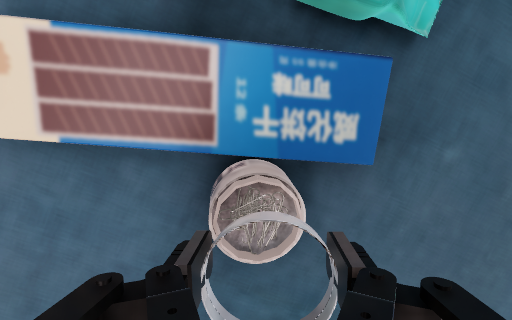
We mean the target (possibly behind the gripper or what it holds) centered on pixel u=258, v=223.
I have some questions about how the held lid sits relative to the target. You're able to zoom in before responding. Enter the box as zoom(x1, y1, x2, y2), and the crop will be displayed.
zoom(210, 100, 430, 320)
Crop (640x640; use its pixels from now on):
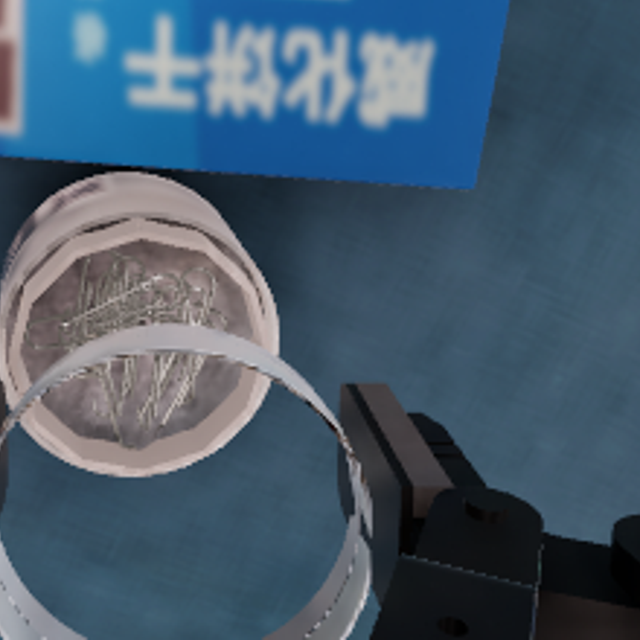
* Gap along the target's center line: 33 mm
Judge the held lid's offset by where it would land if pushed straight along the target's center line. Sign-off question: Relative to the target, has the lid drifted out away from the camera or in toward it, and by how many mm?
Out away from the camera, 9 mm
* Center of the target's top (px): (142, 357)
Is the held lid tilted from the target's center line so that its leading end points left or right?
Right
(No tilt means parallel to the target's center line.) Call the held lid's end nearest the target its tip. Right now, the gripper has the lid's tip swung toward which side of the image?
Right
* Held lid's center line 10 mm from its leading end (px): (170, 531)
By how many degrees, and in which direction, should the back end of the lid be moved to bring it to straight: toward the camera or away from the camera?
7°, away from the camera
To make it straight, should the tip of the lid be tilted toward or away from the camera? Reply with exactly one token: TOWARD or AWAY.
TOWARD
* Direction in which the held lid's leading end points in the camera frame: [0.04, -0.15, 0.99]
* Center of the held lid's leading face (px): (170, 496)
